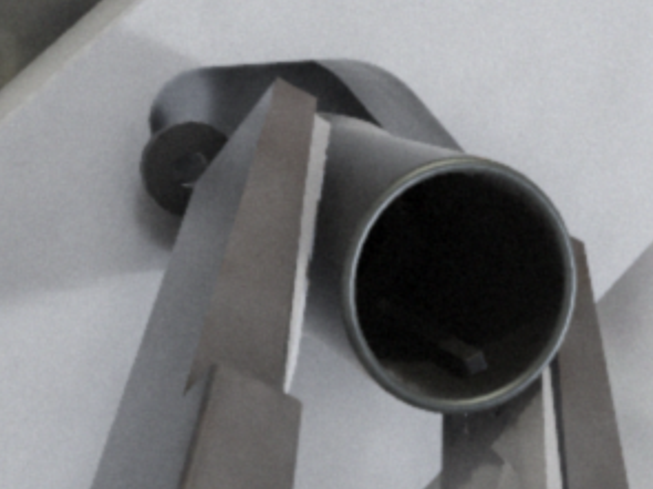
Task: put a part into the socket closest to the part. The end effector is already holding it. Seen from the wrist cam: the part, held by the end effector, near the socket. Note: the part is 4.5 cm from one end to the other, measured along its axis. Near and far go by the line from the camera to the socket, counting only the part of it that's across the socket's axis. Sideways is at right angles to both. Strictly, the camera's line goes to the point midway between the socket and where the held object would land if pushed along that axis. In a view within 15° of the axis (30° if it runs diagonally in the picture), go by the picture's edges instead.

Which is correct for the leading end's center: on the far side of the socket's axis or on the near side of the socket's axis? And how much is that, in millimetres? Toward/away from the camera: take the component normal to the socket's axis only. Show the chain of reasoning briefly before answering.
Leading end at (312, 218), socket at (334, 171)
Gap along the axis ≈ 0.5 mm
Pushed straight in, it lands at (311, 217)
Its miss has a component of 5.0 px to the near side
Scale that way ≈ 8.4 px/mm
Offset = 5.0 / 8.4 = 0.6 mm
Answer: 0.6 mm to the near side

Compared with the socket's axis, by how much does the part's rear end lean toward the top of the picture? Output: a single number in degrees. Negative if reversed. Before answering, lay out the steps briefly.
Leading end at (312, 218)
30 mm back along its center line: (403, 258)
If it were straight, that would be at (402, 258)
The difference has a component of 0.6 px toward the top of the picture
At about 10.92 px/mm, that's 0.6 / 10.92 = 0.1 mm
Its rear end leans asin(0.1 / 30) = 0° that way
Answer: 0

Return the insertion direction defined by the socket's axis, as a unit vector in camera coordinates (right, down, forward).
[-0.29, 0.05, 0.96]

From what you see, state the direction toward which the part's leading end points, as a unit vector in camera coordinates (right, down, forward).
[-0.29, 0.06, 0.96]
